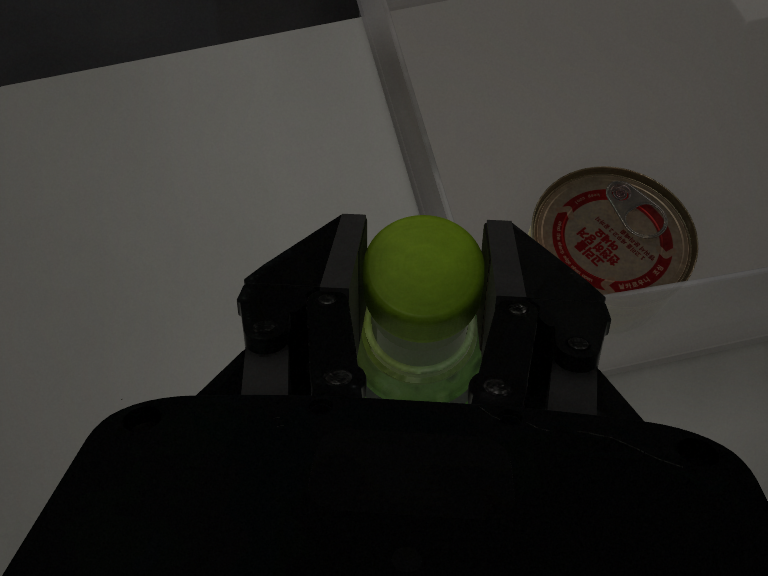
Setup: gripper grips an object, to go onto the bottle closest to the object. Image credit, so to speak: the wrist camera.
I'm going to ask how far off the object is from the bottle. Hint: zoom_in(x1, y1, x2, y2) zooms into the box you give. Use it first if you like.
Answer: zoom_in(310, 200, 500, 390)
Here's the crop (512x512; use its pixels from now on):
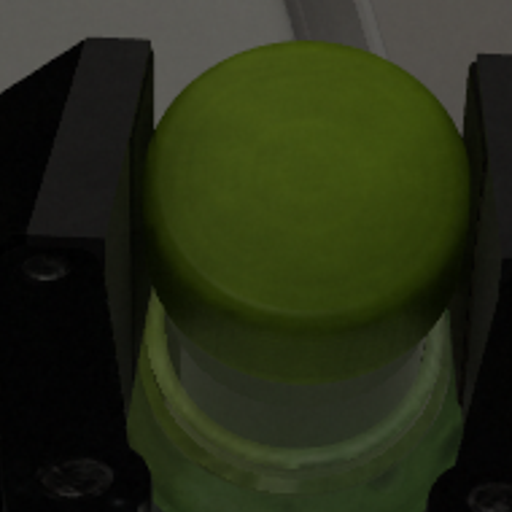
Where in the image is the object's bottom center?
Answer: (303, 235)
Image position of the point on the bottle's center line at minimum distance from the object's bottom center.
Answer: (300, 269)
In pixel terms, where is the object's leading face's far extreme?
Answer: (314, 96)
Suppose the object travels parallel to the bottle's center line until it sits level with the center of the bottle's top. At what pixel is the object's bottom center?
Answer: (302, 246)
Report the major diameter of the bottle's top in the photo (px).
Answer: 274 px
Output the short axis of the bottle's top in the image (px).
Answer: 247 px
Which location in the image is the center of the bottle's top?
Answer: (299, 280)
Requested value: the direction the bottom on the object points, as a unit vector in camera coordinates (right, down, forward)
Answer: [0.03, 0.43, 0.90]
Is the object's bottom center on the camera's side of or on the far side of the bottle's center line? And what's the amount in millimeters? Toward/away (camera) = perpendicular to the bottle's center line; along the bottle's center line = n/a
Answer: far side, 4 mm
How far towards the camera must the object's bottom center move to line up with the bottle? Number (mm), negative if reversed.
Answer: +4
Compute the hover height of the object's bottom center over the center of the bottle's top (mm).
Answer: 2 mm
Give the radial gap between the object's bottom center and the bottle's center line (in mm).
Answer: 4 mm
